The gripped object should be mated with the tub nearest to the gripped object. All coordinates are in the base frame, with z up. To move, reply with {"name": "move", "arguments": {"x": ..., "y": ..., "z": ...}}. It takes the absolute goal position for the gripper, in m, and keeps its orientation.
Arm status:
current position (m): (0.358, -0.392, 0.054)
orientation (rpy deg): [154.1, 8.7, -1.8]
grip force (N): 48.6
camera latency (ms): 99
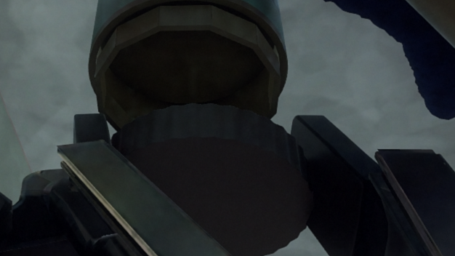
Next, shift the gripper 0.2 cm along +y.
{"name": "move", "arguments": {"x": 0.358, "y": -0.390, "z": 0.054}}
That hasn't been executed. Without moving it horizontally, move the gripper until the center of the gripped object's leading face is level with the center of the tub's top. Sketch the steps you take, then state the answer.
Now at (0.358, -0.392, 0.054)
Move by (0.000, 0.000, -0.008)
x: 0.358 + 0.000 = 0.358
y: -0.392 + 0.000 = -0.392
z: 0.054 - 0.008 = 0.046
Answer: {"name": "move", "arguments": {"x": 0.358, "y": -0.392, "z": 0.046}}
